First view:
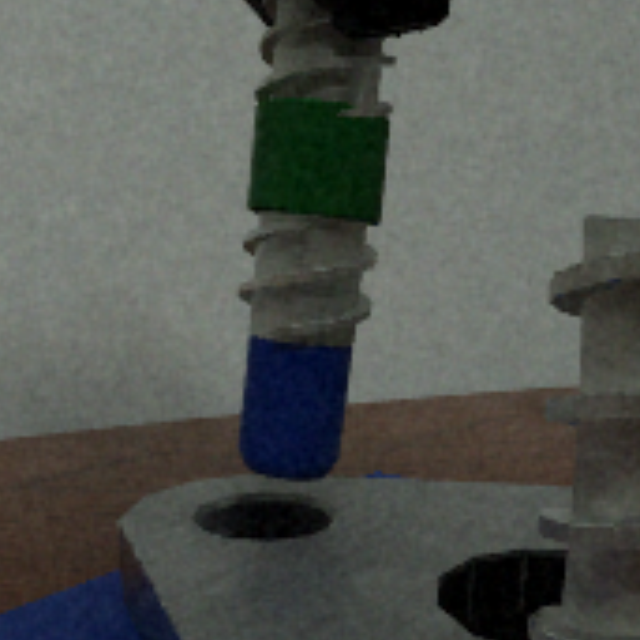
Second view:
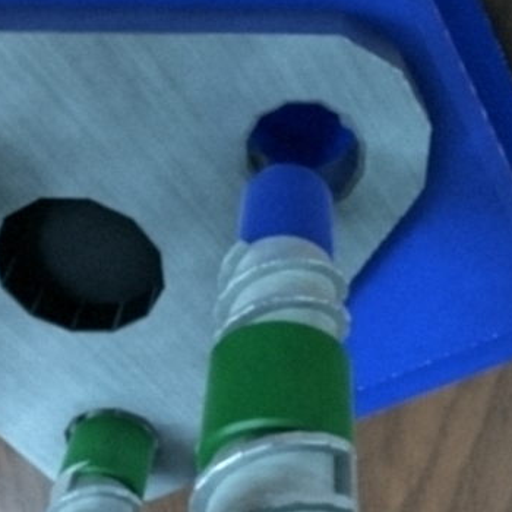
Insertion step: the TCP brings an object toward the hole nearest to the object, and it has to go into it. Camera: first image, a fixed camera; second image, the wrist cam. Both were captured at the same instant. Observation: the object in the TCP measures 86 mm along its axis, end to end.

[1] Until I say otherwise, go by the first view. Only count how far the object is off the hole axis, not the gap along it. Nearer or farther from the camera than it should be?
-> nearer
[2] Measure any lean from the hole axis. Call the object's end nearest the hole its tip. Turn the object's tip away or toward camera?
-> away
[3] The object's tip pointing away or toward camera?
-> toward
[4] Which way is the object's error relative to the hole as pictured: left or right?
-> Right
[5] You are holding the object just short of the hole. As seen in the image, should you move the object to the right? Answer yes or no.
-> No
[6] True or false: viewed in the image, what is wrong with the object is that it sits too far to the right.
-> True
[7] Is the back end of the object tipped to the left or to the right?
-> right
